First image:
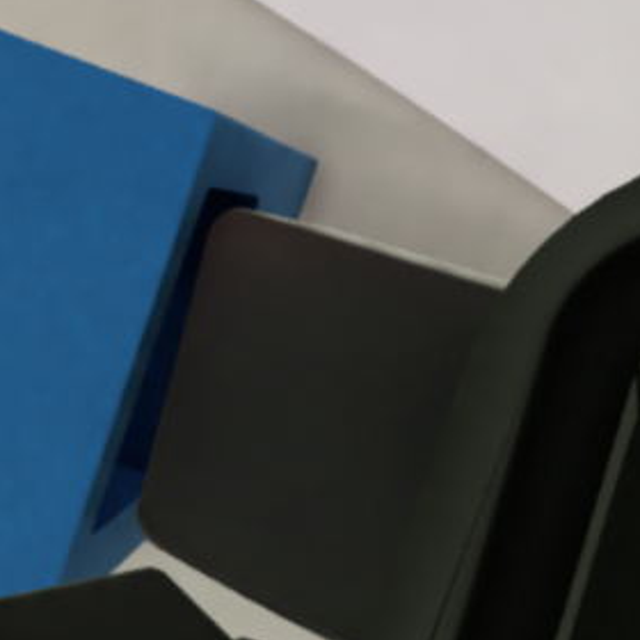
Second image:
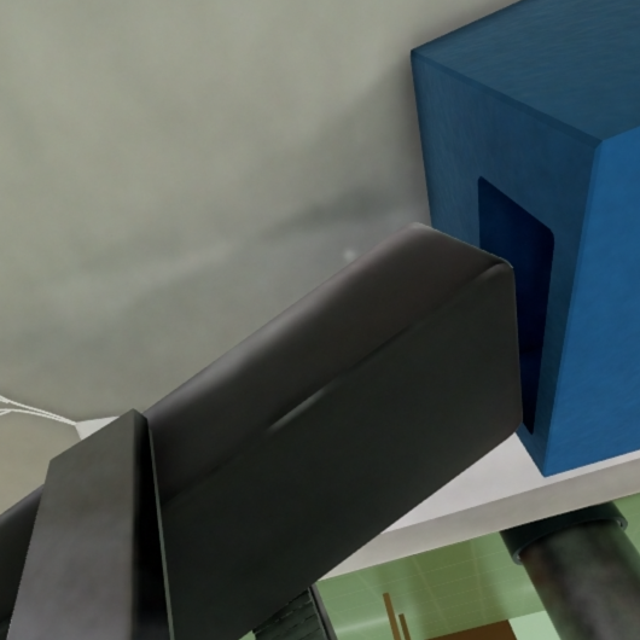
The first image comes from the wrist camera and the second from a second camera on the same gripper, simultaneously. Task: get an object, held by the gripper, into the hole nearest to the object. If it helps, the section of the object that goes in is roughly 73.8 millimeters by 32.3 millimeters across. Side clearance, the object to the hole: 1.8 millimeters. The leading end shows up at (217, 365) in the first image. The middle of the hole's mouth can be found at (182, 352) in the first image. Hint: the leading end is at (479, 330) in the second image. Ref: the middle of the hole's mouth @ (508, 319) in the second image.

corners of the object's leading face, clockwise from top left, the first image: (209, 213), (292, 229), (223, 488), (129, 522)
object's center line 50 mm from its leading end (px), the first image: (412, 444)
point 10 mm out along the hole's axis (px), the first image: (223, 368)
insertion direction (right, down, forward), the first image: [-0.93, -0.35, 0.02]
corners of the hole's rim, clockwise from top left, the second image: (477, 169), (555, 233), (532, 437), (483, 363)
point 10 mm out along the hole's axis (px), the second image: (474, 331)
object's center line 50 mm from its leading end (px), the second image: (344, 429)
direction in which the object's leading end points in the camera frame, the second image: [0.81, -0.58, 0.04]
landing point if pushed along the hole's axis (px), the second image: (508, 320)
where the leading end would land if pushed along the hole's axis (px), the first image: (182, 352)

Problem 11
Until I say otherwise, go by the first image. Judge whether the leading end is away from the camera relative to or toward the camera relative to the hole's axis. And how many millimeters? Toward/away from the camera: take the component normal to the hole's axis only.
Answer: 0 mm

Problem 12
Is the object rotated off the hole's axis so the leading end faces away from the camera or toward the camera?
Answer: away

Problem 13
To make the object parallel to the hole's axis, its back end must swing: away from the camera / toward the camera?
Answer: away
